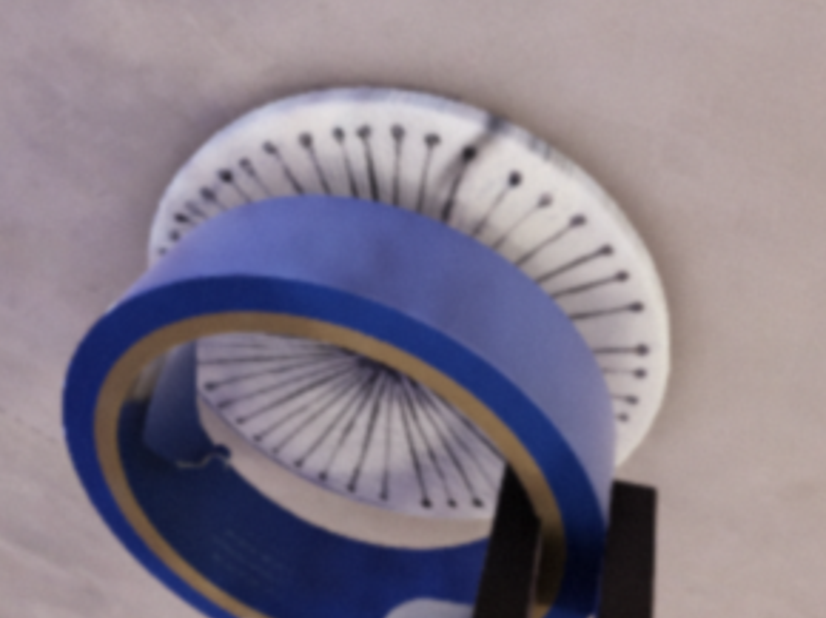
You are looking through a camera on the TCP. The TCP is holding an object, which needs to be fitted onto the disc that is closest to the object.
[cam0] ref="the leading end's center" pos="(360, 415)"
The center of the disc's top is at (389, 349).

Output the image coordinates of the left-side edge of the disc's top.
(144, 251)
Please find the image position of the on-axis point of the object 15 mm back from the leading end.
(334, 473)
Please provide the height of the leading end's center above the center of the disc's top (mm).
11.1
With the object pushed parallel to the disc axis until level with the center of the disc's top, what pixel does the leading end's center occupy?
(376, 376)
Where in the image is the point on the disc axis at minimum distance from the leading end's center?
(373, 388)
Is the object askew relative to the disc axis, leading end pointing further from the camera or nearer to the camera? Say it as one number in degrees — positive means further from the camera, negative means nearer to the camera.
3
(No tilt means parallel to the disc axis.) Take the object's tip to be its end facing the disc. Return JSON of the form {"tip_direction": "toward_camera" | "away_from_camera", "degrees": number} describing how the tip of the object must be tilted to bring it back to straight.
{"tip_direction": "toward_camera", "degrees": 3}
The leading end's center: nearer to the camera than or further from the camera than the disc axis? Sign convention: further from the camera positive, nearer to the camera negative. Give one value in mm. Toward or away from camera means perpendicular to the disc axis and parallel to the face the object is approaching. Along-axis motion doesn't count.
8.4
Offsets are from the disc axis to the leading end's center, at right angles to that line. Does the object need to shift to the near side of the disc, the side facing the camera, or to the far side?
near
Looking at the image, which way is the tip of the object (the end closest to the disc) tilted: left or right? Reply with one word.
right
